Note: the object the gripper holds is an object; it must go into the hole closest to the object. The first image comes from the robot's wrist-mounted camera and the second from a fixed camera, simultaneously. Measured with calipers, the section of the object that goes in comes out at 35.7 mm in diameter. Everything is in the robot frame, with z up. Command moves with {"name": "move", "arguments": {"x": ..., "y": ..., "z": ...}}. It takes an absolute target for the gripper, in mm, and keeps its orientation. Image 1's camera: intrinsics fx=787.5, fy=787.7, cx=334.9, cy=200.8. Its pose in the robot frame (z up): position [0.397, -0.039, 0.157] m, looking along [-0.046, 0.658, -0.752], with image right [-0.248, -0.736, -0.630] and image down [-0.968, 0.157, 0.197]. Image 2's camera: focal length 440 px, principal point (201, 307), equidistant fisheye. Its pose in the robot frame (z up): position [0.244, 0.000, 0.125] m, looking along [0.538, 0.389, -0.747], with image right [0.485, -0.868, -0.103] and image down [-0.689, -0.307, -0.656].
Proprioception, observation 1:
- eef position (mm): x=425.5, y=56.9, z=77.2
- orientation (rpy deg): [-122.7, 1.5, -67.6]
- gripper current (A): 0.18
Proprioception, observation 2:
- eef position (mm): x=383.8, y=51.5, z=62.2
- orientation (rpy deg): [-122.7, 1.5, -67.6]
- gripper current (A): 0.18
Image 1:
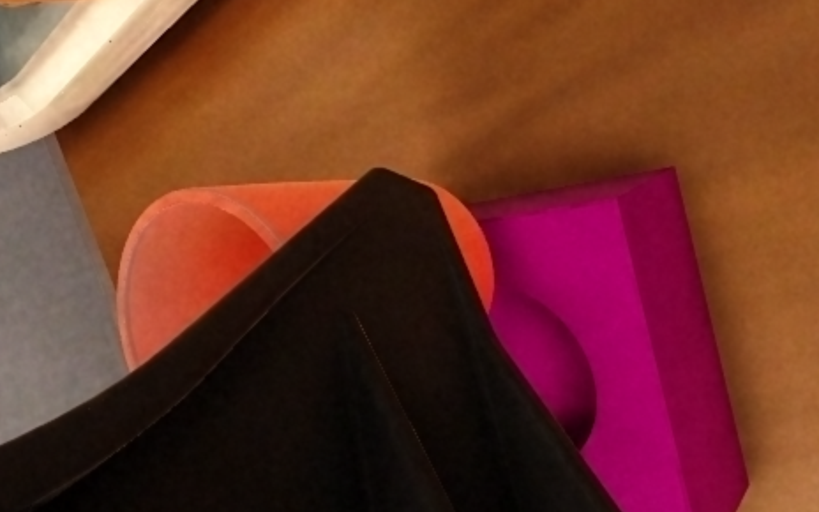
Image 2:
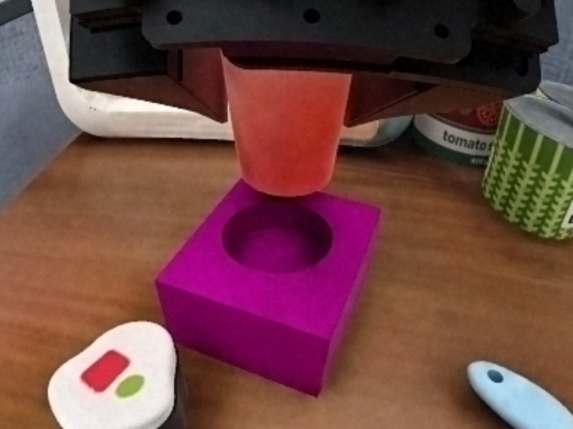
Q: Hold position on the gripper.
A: {"name": "move", "arguments": {"x": 383.8, "y": 51.5, "z": 62.2}}
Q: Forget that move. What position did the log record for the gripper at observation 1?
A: x=425.5, y=56.9, z=77.2
